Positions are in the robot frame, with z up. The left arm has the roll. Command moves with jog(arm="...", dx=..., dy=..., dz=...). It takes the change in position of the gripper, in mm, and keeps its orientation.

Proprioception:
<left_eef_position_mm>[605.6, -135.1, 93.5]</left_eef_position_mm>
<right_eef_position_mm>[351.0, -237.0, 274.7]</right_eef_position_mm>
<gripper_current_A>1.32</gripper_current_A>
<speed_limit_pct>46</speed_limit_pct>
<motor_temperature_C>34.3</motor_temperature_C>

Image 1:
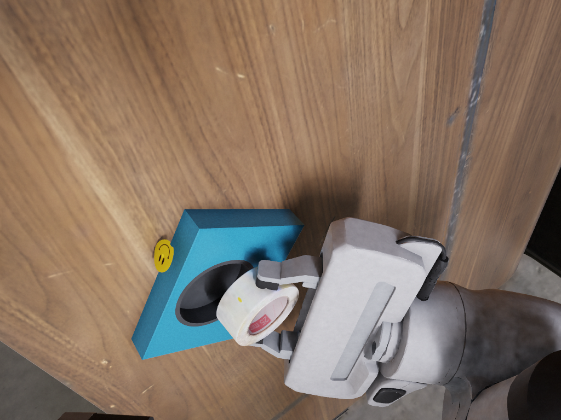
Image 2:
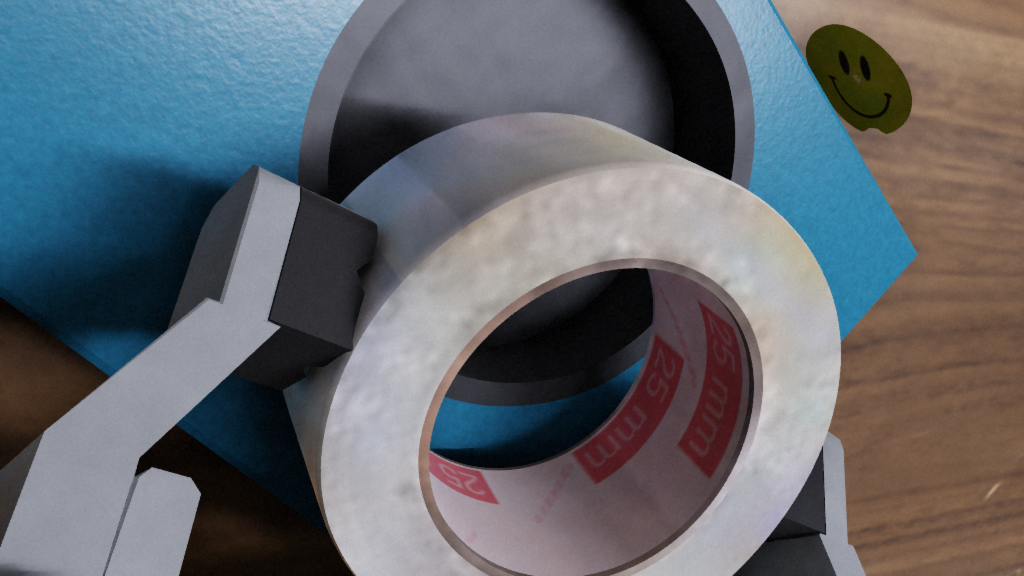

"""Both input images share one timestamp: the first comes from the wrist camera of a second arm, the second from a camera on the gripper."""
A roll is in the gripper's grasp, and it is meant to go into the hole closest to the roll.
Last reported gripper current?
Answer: 1.32 A
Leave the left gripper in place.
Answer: jog(arm="left", dx=0.0, dy=0.0, dz=0.0)
